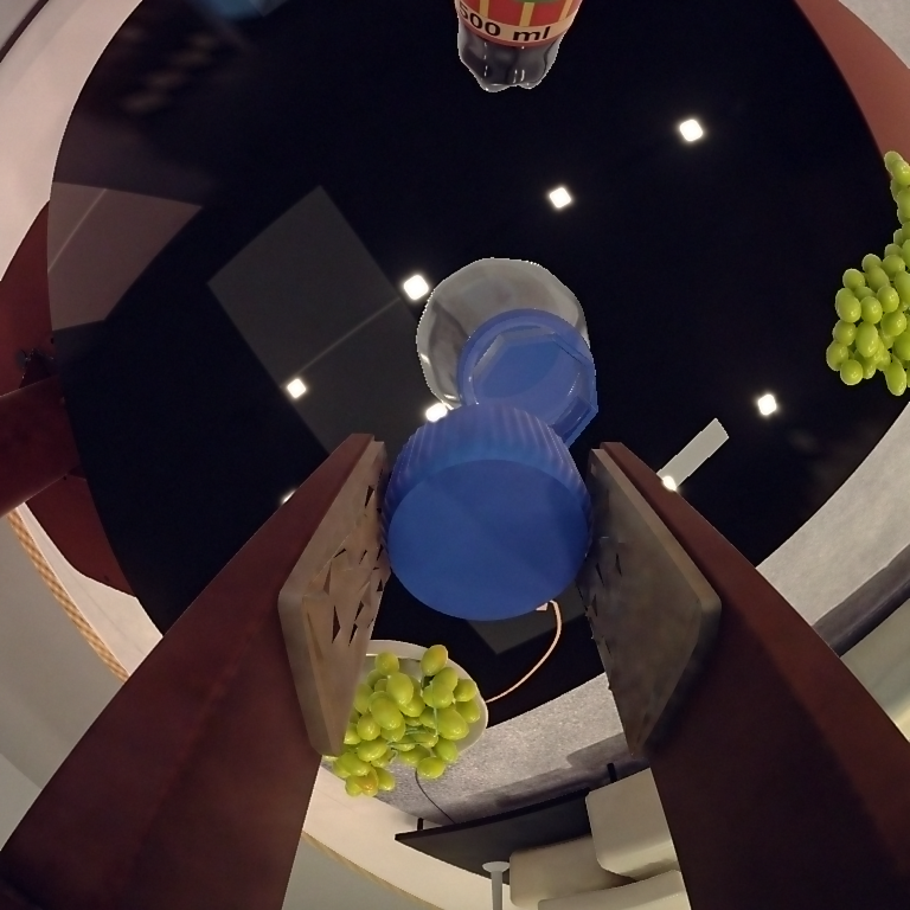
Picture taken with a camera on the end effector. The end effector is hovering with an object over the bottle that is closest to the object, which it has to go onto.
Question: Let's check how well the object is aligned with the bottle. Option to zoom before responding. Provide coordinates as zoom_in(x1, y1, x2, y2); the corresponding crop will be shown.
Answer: zoom_in(210, 210, 650, 650)
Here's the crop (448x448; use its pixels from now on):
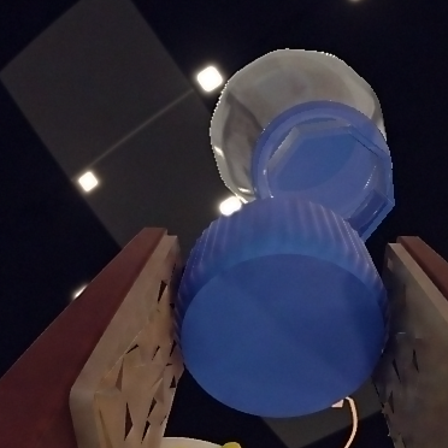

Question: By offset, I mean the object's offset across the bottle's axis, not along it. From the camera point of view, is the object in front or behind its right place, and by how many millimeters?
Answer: Behind, 8 mm

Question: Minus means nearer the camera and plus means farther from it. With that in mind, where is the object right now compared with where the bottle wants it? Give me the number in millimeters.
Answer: +8 mm

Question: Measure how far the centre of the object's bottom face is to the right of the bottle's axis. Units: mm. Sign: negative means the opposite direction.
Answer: -14

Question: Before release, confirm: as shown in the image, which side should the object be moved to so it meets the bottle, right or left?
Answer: Right

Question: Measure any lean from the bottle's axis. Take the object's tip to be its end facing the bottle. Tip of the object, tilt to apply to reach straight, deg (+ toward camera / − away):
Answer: -3.6°

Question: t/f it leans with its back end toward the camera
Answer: false

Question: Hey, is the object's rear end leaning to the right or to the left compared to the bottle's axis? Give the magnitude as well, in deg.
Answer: left, 1.2 degrees
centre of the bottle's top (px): [333, 189]
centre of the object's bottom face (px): [279, 286]
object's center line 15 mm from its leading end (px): [283, 341]
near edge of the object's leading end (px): [249, 200]
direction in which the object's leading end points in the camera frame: [0.02, -0.43, 0.90]
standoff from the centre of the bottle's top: 17 mm
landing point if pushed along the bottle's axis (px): [275, 247]
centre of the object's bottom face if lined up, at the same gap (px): [350, 216]
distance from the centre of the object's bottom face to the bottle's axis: 16 mm
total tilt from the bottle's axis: 3.8 degrees
